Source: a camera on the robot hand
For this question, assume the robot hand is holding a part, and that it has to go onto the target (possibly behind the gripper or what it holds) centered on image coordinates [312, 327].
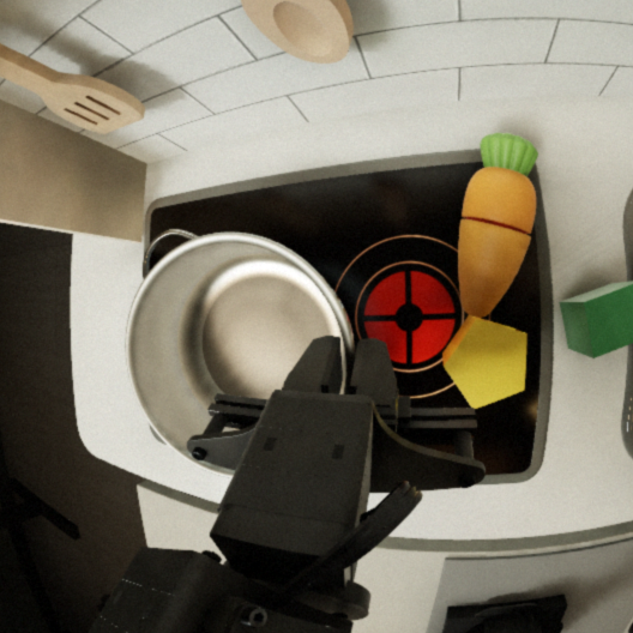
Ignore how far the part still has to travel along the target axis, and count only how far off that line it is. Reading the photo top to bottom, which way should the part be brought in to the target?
Toward the top

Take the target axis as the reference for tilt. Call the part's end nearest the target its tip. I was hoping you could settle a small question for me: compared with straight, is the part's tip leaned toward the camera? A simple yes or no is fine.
No

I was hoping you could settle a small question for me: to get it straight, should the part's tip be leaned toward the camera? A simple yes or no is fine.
Yes

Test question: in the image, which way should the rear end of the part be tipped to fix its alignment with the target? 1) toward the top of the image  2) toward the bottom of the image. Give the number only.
1

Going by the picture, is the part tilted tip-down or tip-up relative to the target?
tip-up

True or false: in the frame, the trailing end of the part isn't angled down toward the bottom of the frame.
False

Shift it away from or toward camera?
Toward
